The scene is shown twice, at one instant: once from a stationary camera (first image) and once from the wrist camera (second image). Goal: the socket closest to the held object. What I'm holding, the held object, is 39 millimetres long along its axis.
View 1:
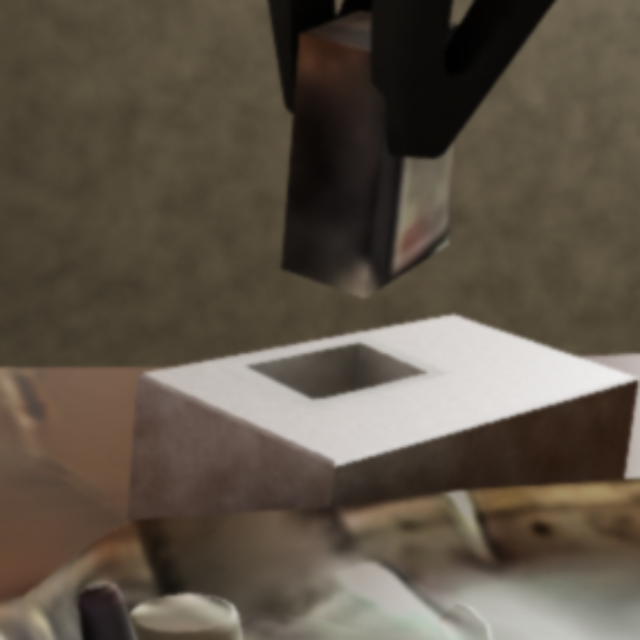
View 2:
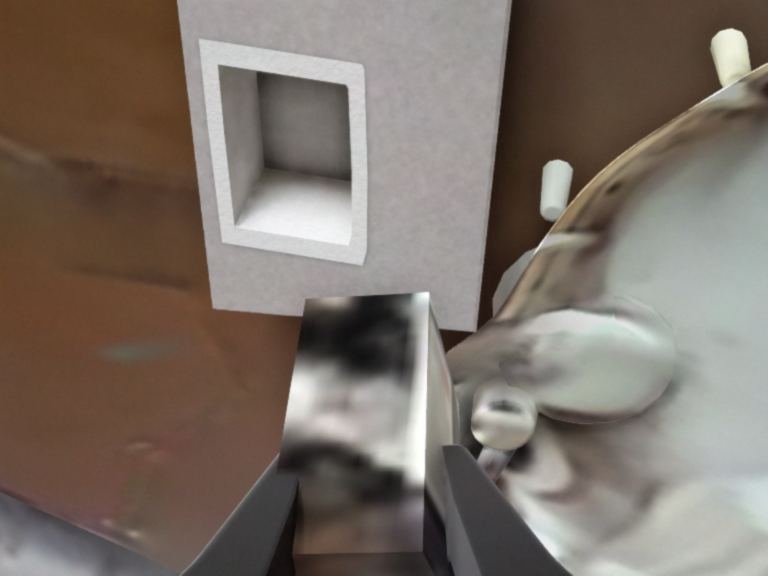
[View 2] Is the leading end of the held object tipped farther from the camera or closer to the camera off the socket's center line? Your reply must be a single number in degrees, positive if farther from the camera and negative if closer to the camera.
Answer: -9.5

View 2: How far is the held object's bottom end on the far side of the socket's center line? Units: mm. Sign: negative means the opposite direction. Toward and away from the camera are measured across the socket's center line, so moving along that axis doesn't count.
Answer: 11

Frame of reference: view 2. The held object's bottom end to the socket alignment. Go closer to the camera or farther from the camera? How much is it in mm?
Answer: closer, 11 mm
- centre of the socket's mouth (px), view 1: (339, 369)
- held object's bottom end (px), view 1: (367, 256)
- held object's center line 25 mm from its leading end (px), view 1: (370, 116)
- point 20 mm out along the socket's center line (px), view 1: (349, 268)
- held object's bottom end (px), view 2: (387, 354)
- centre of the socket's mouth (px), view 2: (288, 160)
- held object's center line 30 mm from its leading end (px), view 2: (378, 537)
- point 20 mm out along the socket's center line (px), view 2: (261, 220)
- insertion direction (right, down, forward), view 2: [0.11, -0.57, 0.81]
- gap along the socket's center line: 29 mm
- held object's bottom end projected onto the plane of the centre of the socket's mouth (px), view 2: (404, 252)
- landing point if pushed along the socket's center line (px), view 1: (350, 417)
